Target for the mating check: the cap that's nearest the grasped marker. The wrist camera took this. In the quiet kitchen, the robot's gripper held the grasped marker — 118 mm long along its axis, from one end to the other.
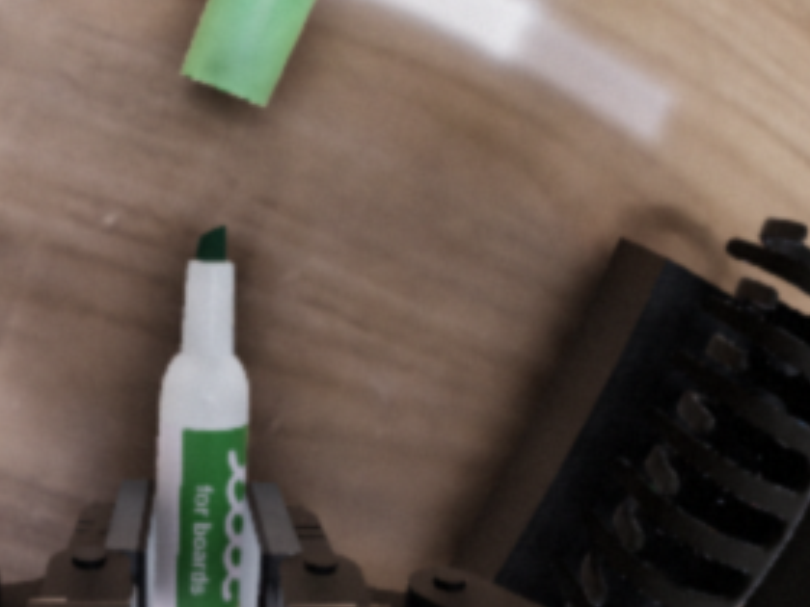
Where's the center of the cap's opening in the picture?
(222, 90)
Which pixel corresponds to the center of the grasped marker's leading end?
(217, 225)
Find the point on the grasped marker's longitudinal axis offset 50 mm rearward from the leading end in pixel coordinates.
(205, 495)
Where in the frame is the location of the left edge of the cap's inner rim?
(196, 79)
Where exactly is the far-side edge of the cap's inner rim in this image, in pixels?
(223, 90)
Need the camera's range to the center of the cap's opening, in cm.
14.2 cm
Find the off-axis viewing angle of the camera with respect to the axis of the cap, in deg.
89 deg
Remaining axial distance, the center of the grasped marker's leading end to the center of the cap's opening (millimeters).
22 mm
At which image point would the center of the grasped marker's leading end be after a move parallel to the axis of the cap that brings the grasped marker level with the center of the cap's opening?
(266, 108)
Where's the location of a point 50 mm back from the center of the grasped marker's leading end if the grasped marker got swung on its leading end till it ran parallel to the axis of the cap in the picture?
(119, 463)
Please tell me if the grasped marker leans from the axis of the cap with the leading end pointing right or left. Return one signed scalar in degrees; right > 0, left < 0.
-20
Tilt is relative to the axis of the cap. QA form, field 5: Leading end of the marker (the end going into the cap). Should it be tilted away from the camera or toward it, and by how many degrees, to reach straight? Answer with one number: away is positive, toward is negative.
-8°
